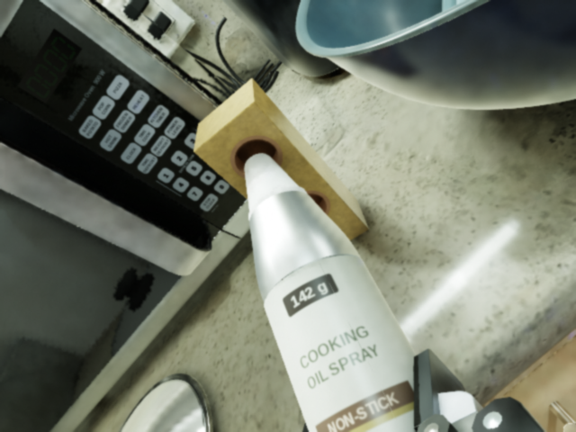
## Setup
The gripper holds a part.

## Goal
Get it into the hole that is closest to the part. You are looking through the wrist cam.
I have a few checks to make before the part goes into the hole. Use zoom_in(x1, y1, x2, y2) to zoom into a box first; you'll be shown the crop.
zoom_in(170, 100, 350, 280)
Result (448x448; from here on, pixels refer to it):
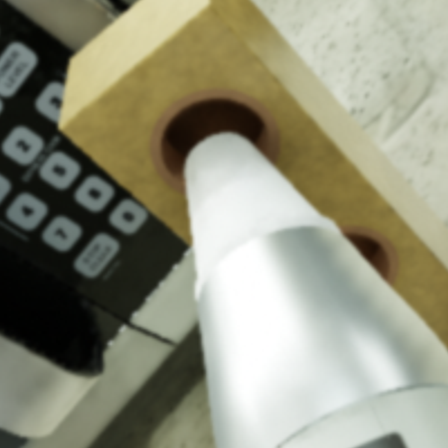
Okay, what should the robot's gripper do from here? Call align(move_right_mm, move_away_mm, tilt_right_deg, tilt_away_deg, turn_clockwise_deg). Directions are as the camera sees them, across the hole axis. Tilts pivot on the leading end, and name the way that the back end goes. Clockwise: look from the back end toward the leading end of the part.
align(-0.1, -0.4, -15, -14, 0)
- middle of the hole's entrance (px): [215, 146]
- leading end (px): [216, 154]
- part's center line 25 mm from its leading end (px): [249, 225]
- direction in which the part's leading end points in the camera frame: [-0.35, -0.75, 0.56]
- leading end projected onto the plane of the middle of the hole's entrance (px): [216, 147]
